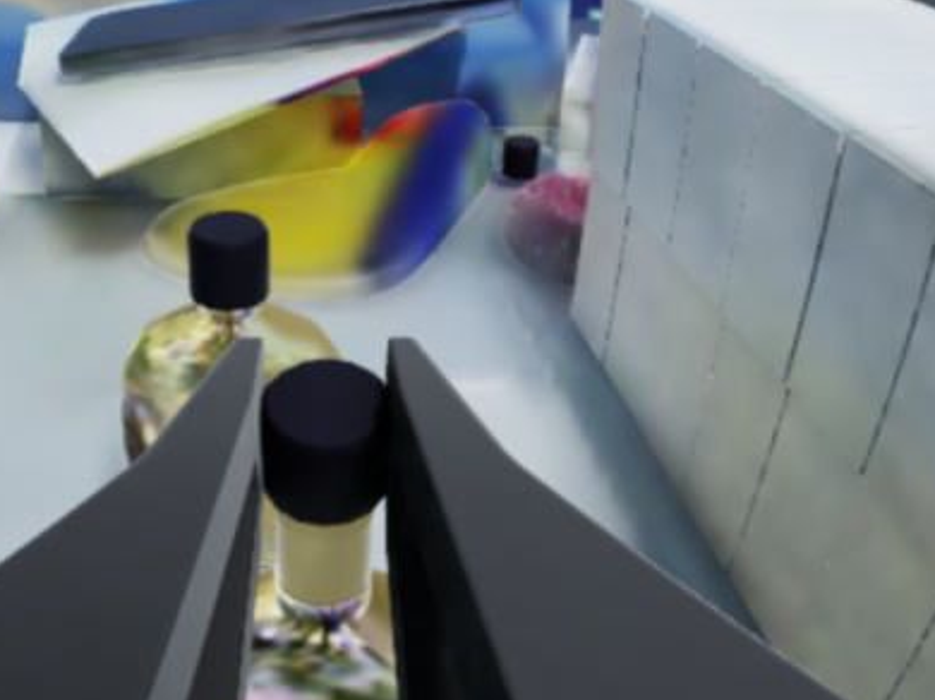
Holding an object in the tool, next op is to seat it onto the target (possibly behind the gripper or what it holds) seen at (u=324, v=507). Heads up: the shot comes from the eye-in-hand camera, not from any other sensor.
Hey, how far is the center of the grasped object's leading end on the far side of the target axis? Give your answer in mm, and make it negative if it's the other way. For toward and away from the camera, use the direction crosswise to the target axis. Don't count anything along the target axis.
2

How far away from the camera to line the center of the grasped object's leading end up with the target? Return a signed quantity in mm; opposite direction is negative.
-2

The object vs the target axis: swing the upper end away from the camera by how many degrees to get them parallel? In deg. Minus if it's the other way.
11

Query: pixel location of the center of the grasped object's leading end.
(325, 477)

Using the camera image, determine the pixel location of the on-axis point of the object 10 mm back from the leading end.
(326, 424)

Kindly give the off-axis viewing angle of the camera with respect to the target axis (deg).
47 deg

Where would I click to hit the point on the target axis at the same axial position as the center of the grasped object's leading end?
(325, 488)

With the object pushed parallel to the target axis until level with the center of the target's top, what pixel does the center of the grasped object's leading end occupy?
(325, 497)
